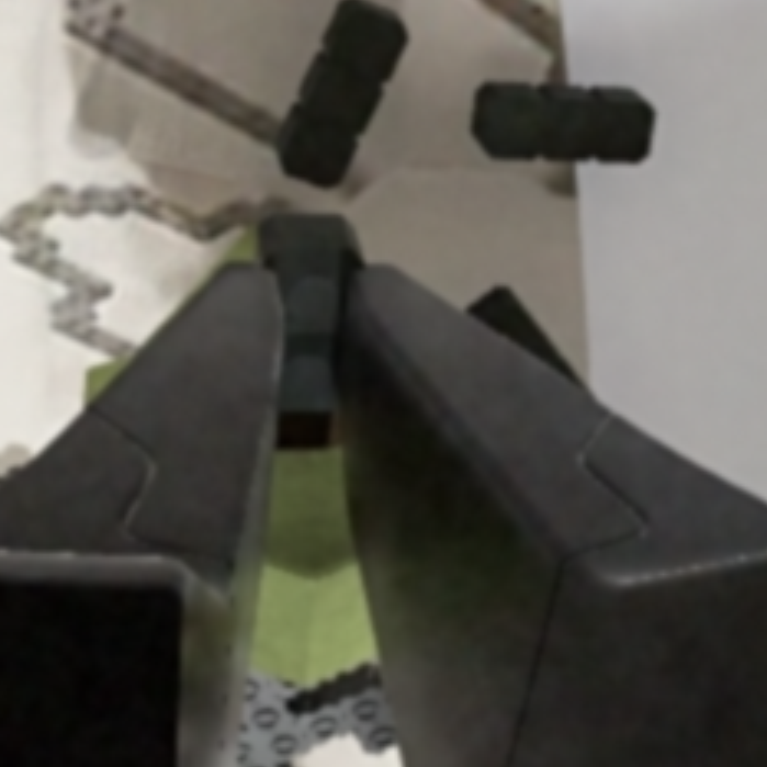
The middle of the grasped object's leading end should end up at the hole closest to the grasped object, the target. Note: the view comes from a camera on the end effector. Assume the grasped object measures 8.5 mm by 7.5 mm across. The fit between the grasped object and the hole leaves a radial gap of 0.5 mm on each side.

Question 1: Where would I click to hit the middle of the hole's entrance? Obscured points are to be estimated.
(289, 424)
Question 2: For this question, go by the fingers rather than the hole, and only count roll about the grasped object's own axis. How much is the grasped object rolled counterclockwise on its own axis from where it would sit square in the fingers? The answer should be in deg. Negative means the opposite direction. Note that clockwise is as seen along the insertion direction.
2
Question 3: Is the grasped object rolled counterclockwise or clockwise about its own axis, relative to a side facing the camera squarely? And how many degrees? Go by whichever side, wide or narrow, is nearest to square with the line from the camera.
8° counterclockwise
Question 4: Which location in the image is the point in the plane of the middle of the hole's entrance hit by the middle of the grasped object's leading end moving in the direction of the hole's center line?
(294, 467)
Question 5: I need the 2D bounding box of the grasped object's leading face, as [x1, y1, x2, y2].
[248, 370, 350, 415]
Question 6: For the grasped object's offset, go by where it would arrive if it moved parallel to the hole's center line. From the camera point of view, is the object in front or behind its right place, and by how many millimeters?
In front, 7.4 mm
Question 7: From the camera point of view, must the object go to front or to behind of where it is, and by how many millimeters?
To behind, 7.4 mm
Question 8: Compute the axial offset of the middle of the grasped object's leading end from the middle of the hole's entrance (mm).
8.0
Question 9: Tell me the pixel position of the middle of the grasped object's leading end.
(298, 392)
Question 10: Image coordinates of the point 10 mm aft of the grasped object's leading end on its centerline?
(306, 293)
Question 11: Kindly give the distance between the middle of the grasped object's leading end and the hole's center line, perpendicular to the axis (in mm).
7.4
